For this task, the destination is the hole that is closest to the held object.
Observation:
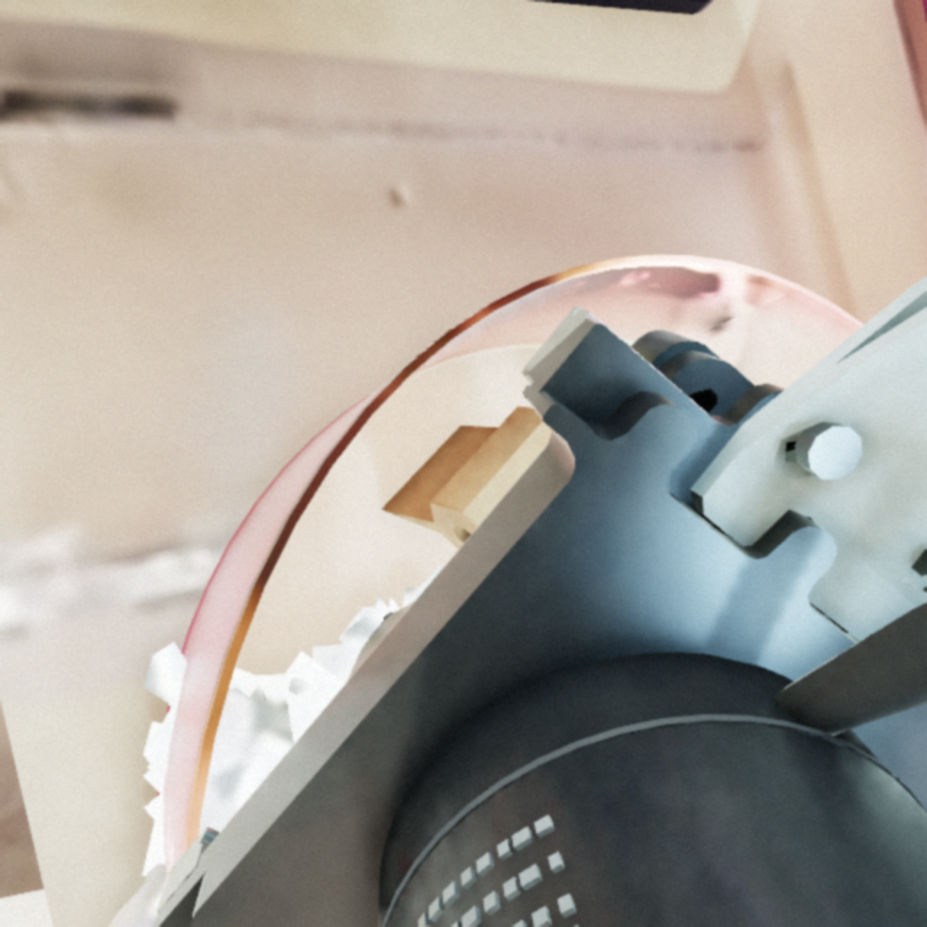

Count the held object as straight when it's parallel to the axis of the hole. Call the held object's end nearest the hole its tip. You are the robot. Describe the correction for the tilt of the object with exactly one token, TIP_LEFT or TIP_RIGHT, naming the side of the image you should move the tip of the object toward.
TIP_RIGHT
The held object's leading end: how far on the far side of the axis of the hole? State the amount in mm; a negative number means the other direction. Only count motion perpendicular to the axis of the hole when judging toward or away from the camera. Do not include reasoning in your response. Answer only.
1.7
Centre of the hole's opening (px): (465, 537)
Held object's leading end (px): (442, 567)
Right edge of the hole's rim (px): (479, 549)
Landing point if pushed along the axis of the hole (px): (465, 540)
